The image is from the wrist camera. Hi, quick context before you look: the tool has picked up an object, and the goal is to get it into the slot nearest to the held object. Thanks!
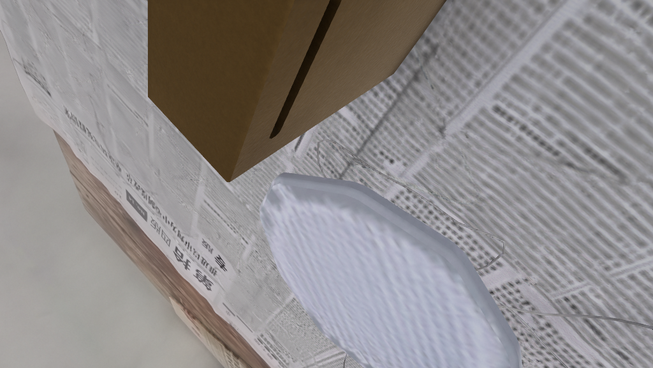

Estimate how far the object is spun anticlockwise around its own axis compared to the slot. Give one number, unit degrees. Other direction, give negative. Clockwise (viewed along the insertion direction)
1.4
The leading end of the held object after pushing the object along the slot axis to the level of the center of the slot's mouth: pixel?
(225, 146)
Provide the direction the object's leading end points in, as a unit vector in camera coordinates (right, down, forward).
[-0.68, -0.72, 0.09]
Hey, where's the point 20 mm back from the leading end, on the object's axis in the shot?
(341, 270)
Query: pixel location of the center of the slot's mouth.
(303, 72)
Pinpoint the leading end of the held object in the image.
(267, 190)
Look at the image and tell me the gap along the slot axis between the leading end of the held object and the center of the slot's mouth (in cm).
1.18
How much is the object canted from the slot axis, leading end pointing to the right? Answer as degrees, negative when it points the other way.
0.7
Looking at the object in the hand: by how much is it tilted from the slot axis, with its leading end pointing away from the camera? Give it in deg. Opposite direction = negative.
-0.5
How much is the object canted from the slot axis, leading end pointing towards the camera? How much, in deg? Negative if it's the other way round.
0.5
